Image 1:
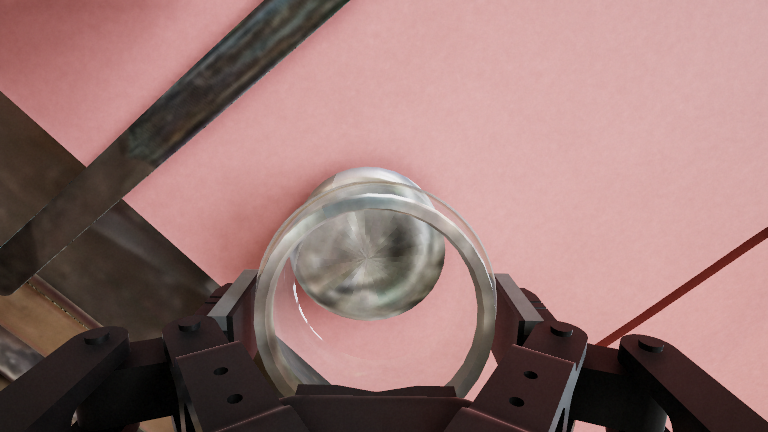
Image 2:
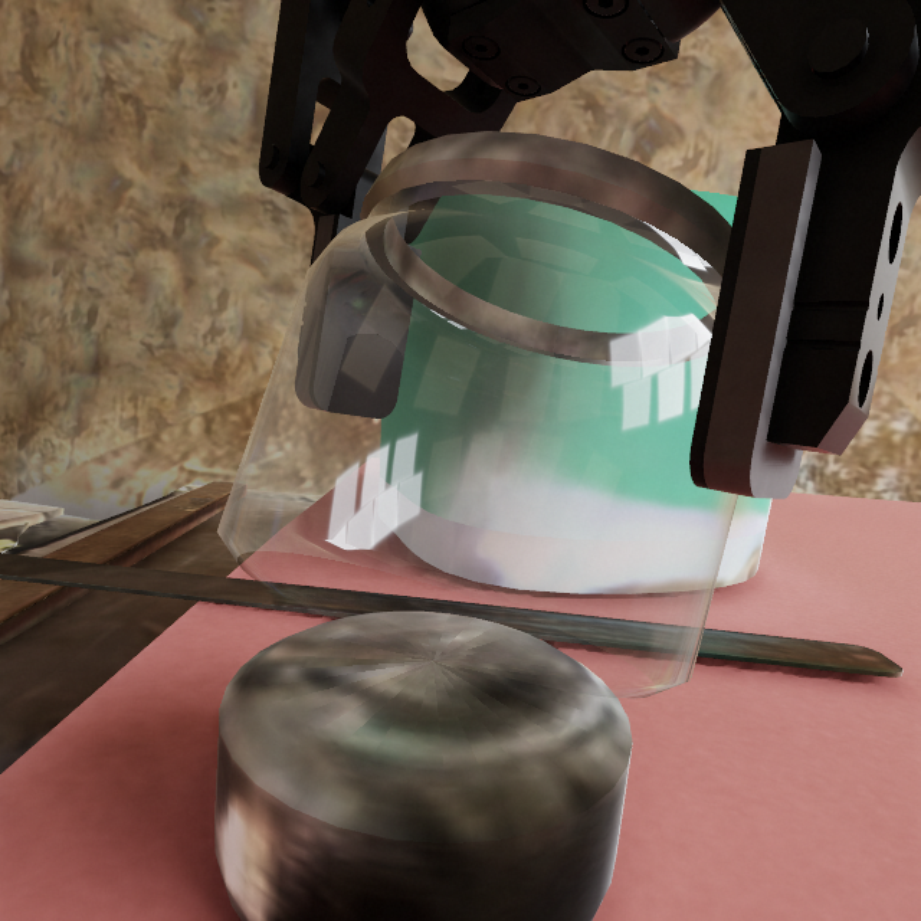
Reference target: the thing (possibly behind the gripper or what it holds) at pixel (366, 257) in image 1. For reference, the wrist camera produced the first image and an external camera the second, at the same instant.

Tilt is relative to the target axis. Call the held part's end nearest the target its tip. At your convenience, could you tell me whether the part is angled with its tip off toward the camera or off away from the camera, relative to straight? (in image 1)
Away

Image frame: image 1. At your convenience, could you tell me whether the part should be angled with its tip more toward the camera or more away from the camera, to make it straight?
Toward

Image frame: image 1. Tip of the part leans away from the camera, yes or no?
Yes

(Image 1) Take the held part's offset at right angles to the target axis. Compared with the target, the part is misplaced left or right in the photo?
Right

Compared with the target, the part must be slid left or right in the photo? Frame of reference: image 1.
Left

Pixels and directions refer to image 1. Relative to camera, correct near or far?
Near
